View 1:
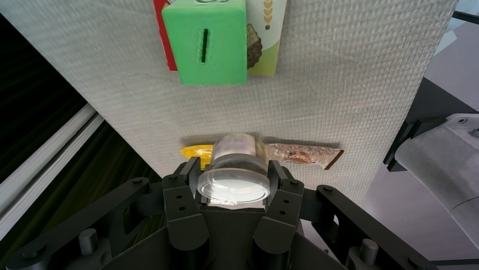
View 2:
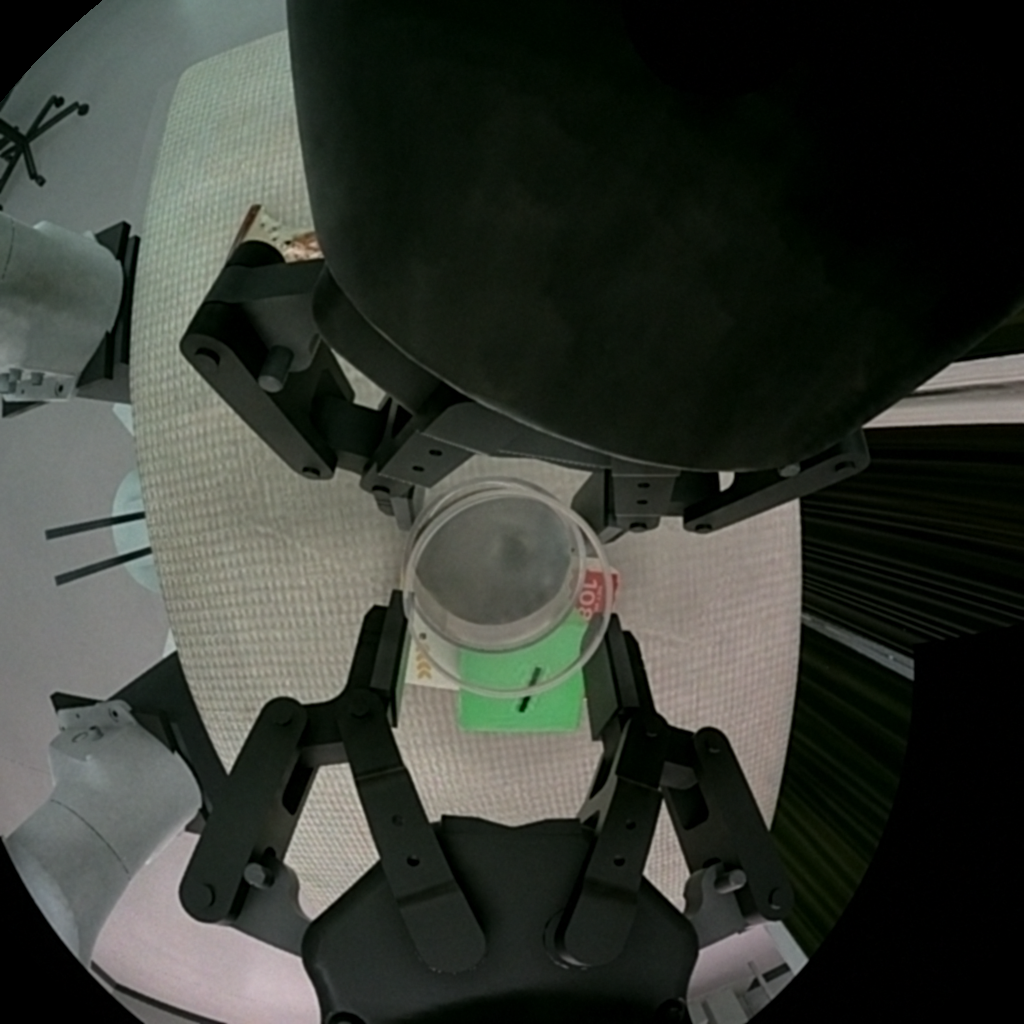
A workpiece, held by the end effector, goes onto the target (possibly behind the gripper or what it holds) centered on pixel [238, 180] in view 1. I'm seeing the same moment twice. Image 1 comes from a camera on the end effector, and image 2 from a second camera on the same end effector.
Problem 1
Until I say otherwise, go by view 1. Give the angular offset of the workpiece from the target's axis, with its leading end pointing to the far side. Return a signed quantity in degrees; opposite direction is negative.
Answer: -10

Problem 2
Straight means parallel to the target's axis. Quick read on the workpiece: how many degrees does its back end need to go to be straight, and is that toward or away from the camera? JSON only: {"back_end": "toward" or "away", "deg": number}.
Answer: {"back_end": "toward", "deg": 10}

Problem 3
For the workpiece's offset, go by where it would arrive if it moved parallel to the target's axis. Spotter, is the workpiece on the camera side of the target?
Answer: Yes

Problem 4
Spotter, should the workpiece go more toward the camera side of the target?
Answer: No

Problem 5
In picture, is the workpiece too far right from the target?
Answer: No

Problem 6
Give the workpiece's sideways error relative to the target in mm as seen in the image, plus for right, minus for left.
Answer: -4.1 mm
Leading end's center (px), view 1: (234, 183)
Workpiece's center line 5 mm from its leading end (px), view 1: (233, 189)
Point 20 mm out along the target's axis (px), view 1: (238, 200)
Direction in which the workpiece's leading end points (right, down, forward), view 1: [0.04, -0.81, 0.59]
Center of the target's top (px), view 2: (495, 569)
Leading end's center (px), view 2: (508, 593)
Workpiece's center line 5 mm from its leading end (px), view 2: (511, 595)
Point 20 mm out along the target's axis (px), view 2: (500, 586)
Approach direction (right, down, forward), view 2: [-0.10, -0.11, 0.99]
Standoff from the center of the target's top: 7.4 mm
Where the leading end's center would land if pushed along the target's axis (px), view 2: (506, 587)
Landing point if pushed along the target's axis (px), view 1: (234, 176)
